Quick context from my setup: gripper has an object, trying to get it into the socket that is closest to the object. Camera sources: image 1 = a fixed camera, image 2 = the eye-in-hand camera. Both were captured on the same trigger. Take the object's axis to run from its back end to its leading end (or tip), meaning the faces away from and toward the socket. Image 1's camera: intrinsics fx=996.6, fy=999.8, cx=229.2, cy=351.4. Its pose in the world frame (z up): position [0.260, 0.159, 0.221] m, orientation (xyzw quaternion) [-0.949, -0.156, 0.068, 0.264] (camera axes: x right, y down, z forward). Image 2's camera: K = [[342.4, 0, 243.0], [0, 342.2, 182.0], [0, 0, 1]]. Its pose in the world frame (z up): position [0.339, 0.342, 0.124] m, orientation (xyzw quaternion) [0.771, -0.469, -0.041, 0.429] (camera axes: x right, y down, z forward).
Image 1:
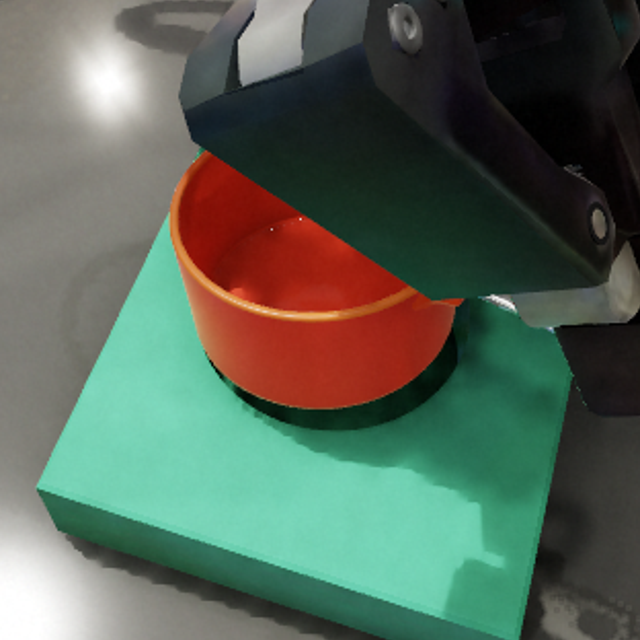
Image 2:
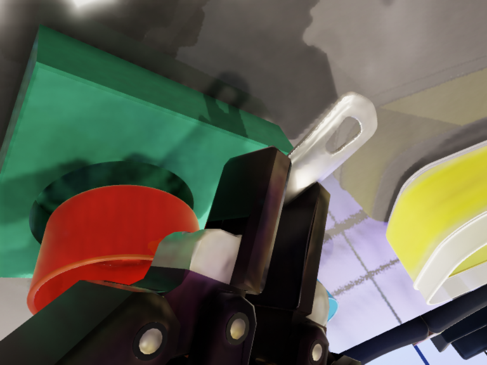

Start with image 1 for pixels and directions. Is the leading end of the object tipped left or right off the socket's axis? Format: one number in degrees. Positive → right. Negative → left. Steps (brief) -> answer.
Leading end at (321, 309)
20 mm back along its center line: (318, 247)
If it were straight, that would be at (324, 256)
The difference has a component of 6.0 px left
At about 4.67 px/mm, that's 6.0 / 4.67 = 1.3 mm
Its back end leans asin(1.3 / 20) = 4° that way, so its leading end points right
Answer: 4

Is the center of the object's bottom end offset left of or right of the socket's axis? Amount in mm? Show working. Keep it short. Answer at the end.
Leading end at (321, 309), socket at (331, 307)
Gap along the axis ≈ 4.0 mm
Pushed straight in, it lands at (320, 318)
Its miss has a component of 9.6 px left
Scale that way ≈ 4.27 px/mm
Offset = 9.6 / 4.27 = 2.2 mm
Answer: 2.2 mm left

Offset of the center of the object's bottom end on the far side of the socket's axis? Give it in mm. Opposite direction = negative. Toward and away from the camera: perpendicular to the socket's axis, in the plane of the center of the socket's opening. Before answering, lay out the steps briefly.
Image 1: leading end at (321, 309), socket at (331, 307)
Image 2: leading end at (127, 228), socket at (118, 218)
Let g be the gap along the axis, d the offset away from image 1's camera, and s the offset to the right in image 1
s ≈ -2.3 mm
In image 1 it looks -0.6 mm out along the axis: 0.56 g + 0.83 d + 0.01 s = -0.6
In image 2 it looks 5.0 mm out along the axis: 0.77 g - 0.14 d - 0.62 s = 5.0
Solving: g = 4.0 mm, d = -3.4 mm
Answer: -3.4

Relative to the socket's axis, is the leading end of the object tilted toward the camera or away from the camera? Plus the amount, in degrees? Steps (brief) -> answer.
If it were straight, the object would be seen about 34° from end-on
It's seen about 42° from end-on
Its back end leans 42 - 34 = 8° away from the camera, so its leading end points toward the camera
Answer: 8° toward
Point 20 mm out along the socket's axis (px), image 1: (334, 255)
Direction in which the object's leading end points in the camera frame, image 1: [0.10, 0.63, 0.77]
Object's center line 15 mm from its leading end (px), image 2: (126, 259)
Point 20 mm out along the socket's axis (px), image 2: (124, 257)
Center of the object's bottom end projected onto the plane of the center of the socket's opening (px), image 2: (126, 221)

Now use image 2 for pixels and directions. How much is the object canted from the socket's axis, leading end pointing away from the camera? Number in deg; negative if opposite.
-2
